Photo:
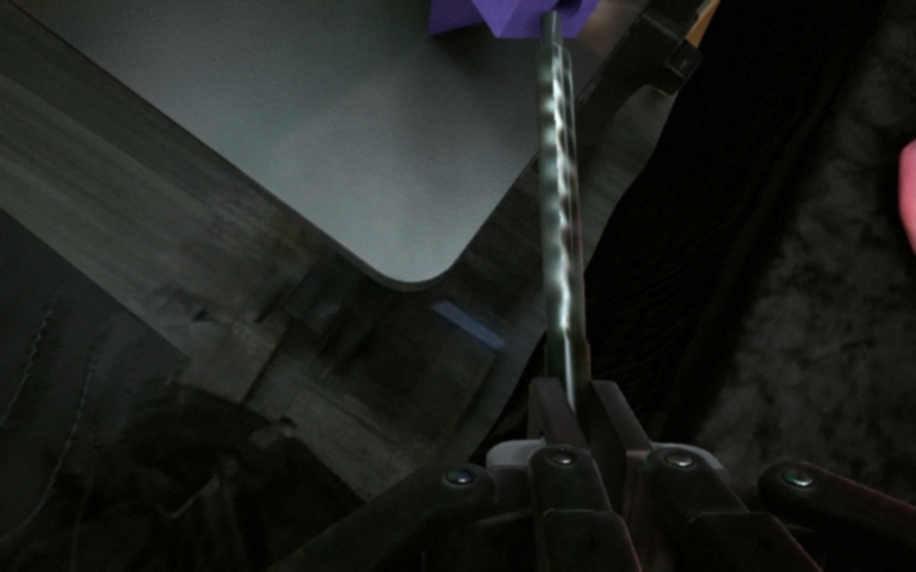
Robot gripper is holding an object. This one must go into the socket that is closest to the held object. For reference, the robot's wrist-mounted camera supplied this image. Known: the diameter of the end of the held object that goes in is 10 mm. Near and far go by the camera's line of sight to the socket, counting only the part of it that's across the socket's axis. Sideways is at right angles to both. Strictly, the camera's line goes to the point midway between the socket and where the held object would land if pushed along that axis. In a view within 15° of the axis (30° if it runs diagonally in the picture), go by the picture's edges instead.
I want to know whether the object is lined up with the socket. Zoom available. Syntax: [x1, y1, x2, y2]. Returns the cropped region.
[480, 0, 670, 190]
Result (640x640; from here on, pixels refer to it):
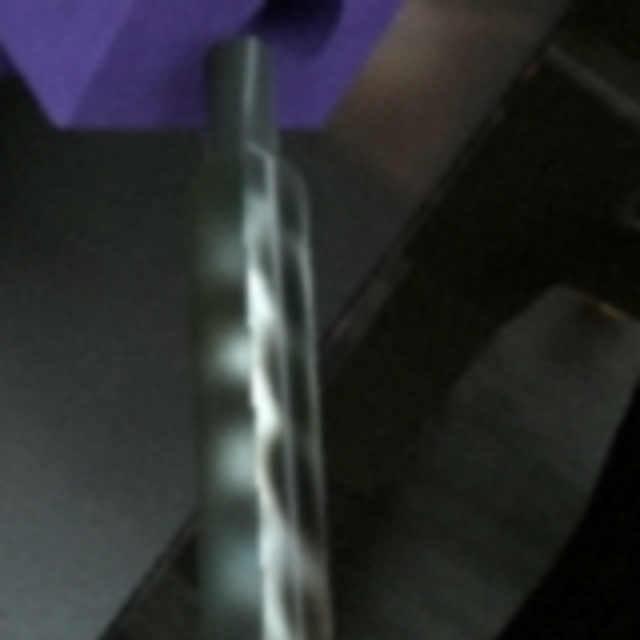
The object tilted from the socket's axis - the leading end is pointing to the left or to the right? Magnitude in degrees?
right, 25.6 degrees
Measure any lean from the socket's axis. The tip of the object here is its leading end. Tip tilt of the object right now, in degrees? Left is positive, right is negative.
-25.6°
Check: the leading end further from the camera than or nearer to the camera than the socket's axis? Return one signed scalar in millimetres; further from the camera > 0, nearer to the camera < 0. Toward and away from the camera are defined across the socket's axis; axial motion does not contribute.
-6.5
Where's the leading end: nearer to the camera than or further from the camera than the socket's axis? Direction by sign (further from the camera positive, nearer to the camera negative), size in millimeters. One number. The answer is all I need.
-6.5
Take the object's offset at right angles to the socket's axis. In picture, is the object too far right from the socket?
No
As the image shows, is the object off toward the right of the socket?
No
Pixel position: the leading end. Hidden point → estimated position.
(237, 59)
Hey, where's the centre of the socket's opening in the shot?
(284, 36)
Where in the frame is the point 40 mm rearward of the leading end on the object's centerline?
(257, 486)
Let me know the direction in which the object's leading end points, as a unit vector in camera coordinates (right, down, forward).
[0.00, -0.96, 0.29]
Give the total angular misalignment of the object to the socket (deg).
26.9 degrees
